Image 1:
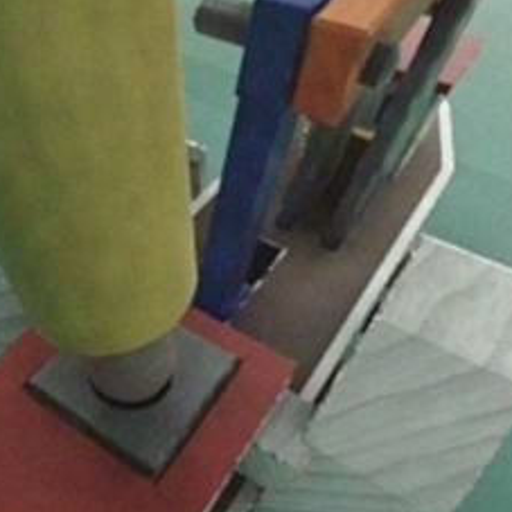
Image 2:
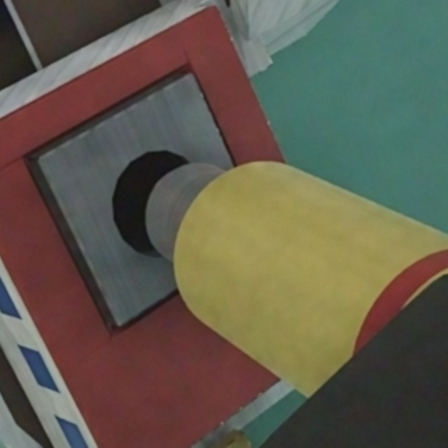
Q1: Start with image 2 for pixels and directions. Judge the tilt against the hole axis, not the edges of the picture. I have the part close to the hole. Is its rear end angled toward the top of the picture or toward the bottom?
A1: Bottom

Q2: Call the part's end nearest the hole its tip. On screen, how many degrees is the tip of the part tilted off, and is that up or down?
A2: 11.0°, up

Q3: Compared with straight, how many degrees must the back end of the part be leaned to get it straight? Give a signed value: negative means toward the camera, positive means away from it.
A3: +2.9°

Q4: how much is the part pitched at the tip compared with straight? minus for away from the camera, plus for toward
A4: -2.9°

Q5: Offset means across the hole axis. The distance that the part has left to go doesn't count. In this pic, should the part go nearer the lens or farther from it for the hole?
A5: Nearer

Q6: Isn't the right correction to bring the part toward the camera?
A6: Yes
